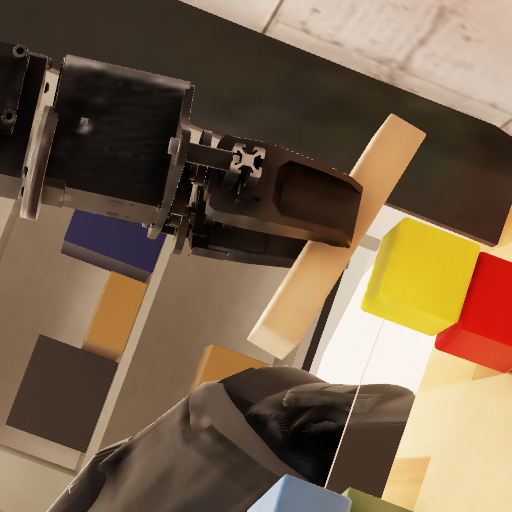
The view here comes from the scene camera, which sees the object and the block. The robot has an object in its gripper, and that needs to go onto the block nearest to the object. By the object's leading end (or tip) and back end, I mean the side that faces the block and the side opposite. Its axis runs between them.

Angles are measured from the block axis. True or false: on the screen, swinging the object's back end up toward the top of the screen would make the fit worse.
True
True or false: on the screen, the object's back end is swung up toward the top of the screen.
True
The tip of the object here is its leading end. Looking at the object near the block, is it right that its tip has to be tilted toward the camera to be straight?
No
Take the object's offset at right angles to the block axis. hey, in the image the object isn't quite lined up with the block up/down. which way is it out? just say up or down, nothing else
up
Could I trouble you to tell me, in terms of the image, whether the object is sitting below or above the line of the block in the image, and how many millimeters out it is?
Above, 2.0 mm
